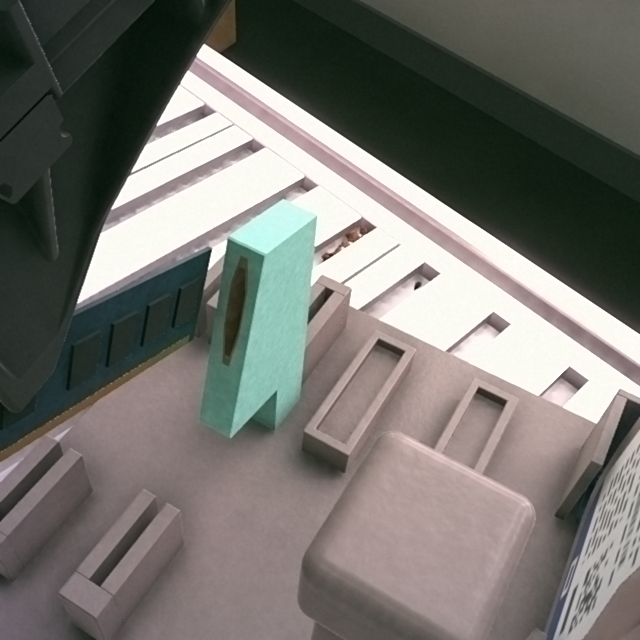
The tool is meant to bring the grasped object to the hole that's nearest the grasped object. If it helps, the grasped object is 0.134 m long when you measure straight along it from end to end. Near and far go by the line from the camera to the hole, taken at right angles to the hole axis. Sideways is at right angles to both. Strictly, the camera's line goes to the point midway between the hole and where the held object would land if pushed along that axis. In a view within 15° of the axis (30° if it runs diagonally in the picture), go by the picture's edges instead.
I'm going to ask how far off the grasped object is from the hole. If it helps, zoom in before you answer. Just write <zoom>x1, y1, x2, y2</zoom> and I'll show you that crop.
<zoom>10, 170, 300, 460</zoom>
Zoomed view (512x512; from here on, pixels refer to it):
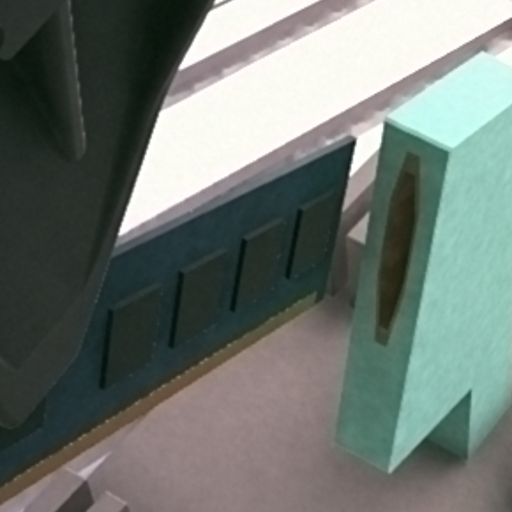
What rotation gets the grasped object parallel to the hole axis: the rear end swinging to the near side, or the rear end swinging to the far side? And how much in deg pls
Far side, 4.7°
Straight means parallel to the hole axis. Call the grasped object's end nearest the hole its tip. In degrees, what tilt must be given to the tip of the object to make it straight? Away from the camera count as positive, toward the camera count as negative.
-4.7°
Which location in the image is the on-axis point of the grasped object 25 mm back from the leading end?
(235, 277)
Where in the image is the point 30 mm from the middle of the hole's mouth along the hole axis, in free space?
(281, 348)
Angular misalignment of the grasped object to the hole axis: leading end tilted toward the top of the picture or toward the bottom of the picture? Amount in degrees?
Down, 4.3°
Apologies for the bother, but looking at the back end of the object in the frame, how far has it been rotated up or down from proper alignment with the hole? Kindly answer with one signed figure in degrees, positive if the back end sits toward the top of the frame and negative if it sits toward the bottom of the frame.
+4.3°
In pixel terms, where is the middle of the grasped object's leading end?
(336, 219)
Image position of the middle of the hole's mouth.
(396, 254)
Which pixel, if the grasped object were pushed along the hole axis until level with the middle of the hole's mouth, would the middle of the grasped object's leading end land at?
(345, 213)
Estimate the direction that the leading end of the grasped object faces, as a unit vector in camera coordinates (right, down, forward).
[0.45, -0.36, 0.82]
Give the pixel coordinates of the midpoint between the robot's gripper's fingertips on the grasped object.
(25, 372)
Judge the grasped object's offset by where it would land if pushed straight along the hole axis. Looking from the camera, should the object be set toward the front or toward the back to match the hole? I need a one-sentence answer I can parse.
It should be set toward the front.
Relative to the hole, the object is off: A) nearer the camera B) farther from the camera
B
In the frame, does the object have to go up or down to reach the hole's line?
It has to go down in the frame.
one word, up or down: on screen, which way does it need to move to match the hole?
down
